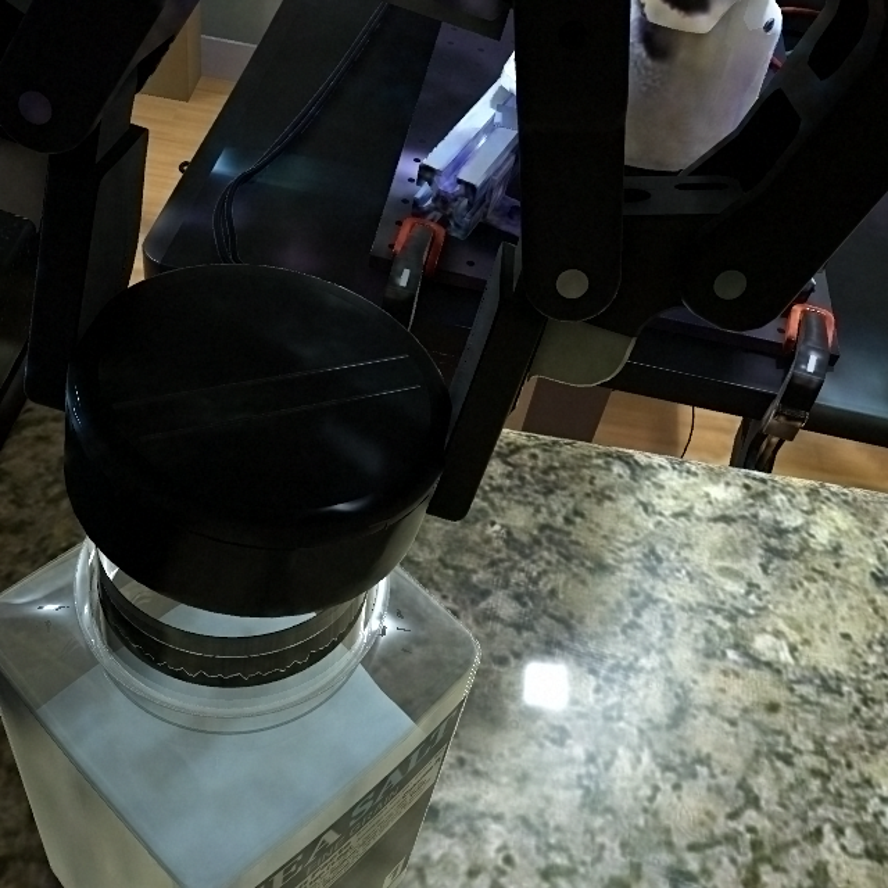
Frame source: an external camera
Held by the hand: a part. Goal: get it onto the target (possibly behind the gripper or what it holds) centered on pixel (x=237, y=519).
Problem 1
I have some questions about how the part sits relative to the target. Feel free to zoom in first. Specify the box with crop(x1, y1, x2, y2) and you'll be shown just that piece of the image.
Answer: crop(50, 190, 580, 720)
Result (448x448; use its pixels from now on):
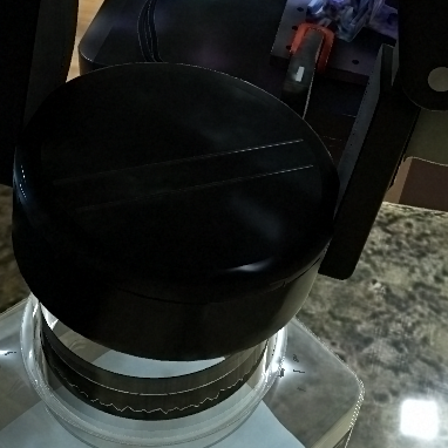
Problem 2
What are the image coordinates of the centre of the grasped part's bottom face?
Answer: (170, 237)
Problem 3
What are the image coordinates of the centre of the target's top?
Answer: (158, 278)
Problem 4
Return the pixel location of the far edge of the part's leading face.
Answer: (172, 136)
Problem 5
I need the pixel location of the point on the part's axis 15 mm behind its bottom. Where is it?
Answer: (183, 179)
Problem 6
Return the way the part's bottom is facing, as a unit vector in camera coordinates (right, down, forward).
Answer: [-0.27, 0.67, 0.69]
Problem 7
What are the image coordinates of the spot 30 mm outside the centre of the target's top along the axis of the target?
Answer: (160, 173)
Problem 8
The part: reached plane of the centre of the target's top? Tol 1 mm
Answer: No
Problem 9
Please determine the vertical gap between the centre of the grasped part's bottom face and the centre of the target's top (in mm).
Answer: 17.5 mm
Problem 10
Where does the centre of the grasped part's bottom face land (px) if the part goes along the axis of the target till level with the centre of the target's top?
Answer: (168, 294)
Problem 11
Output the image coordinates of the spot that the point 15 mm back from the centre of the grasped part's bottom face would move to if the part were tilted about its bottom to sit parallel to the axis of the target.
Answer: (172, 180)
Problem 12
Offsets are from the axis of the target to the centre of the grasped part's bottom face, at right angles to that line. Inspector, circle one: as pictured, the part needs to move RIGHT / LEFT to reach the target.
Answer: Left
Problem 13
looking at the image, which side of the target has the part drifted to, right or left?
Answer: right
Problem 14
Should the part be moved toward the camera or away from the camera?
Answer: away from the camera
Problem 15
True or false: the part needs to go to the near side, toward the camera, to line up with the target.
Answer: False
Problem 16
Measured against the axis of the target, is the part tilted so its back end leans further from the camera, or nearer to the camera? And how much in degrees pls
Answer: Further, 1.2°
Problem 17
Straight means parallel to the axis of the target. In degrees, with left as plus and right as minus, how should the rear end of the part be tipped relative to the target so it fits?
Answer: +7.1°
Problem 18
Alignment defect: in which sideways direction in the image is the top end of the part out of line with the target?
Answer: Right
